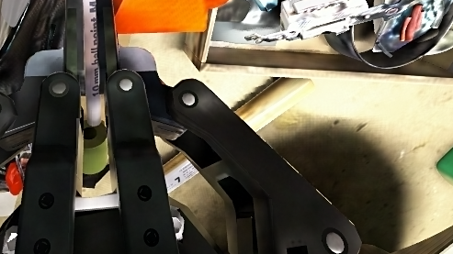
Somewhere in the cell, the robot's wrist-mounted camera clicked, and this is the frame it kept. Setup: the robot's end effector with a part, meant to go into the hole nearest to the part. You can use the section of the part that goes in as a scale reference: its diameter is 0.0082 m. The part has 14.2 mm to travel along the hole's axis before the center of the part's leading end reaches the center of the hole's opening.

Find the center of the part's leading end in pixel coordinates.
(94, 121)
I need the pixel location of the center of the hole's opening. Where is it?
(89, 133)
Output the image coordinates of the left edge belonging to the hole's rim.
(81, 134)
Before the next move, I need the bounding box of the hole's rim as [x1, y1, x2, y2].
[81, 127, 97, 139]
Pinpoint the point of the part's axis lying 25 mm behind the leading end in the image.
(93, 89)
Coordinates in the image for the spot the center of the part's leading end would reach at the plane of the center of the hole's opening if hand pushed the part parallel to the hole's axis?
(95, 137)
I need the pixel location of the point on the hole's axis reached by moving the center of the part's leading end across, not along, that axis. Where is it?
(88, 117)
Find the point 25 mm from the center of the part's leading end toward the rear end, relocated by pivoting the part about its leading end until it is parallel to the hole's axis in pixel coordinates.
(92, 88)
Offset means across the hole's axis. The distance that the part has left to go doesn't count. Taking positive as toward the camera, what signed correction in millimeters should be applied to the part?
-3.5 mm
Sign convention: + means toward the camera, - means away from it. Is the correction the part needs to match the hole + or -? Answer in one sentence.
The correction is -.
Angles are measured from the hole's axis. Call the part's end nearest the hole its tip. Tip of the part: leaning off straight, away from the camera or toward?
Away
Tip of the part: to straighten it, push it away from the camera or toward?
Toward
